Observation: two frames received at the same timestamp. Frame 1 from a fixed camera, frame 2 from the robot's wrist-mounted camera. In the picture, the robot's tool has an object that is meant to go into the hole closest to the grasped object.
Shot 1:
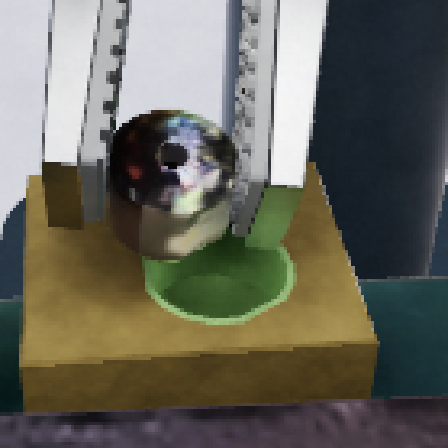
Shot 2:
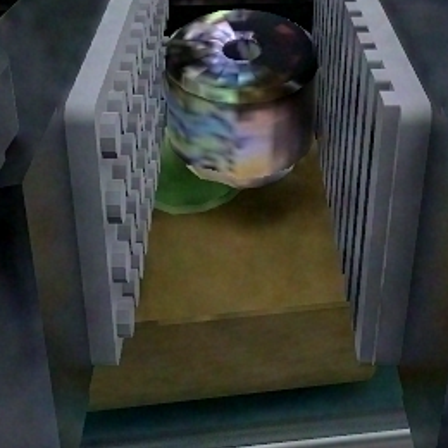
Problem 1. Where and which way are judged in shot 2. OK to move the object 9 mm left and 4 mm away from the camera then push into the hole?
No. Tilt the object's upper end 5.6° right and 15.3° towards the camera, pivoting on its leading end. Then make that move, and push it straight in.
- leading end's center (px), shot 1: (164, 225)
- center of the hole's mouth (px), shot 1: (217, 269)
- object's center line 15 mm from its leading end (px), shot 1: (172, 162)
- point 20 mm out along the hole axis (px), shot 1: (222, 159)
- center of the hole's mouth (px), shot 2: (177, 140)
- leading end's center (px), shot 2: (240, 157)
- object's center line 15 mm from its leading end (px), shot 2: (241, 61)
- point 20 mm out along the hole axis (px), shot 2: (182, 43)
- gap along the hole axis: 4 mm
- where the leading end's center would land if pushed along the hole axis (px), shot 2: (237, 173)
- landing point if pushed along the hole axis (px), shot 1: (164, 245)
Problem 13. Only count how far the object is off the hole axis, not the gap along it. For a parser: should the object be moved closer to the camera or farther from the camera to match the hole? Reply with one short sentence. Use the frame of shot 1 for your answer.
It should be moved closer to the camera.
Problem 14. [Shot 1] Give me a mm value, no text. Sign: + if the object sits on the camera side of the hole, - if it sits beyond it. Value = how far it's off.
-5
